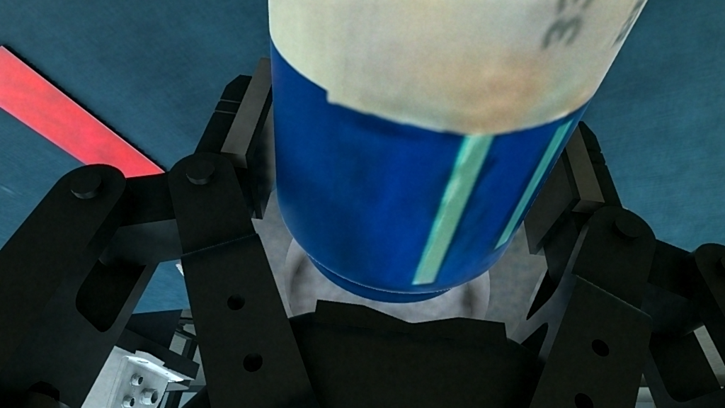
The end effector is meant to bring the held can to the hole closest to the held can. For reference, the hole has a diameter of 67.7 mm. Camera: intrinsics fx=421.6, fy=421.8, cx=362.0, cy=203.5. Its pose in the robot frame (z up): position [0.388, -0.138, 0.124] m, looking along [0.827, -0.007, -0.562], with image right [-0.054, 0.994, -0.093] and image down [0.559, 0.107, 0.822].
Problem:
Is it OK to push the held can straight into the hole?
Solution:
Not yet. Tilt the held can's back end 11° closer to the camera, pivoting on its leading end. Shift the held can 3 mm right and 6 mm closer to the camera. Then push it straight in.

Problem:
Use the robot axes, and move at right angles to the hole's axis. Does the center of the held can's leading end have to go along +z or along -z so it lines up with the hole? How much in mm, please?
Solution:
+z, 6 mm

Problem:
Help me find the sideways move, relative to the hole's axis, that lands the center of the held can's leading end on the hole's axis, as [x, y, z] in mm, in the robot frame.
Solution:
[0.0, 1.9, 6.0]

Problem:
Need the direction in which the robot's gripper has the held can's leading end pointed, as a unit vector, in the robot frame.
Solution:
[0.98, -0.04, 0.19]

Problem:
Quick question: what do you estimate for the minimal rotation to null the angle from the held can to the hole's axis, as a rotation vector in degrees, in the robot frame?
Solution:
[0, 11, 2]

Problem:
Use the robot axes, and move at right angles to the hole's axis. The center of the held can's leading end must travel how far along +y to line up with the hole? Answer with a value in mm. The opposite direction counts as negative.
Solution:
2

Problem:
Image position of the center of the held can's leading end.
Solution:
(388, 225)

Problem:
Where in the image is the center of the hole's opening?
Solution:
(387, 268)

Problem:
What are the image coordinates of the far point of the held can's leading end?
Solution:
(401, 170)

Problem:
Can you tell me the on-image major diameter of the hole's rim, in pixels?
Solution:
207 px

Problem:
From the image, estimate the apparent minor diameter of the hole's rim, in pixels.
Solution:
188 px

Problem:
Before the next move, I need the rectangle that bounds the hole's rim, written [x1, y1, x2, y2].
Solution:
[284, 186, 489, 376]

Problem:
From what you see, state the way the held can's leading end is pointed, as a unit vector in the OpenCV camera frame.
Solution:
[-0.11, 0.70, 0.71]

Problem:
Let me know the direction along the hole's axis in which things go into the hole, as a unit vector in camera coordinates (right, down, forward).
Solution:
[-0.05, 0.56, 0.83]

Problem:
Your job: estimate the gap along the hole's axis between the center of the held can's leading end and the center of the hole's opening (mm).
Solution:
17 mm

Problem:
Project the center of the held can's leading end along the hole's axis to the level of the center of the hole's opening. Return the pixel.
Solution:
(383, 252)
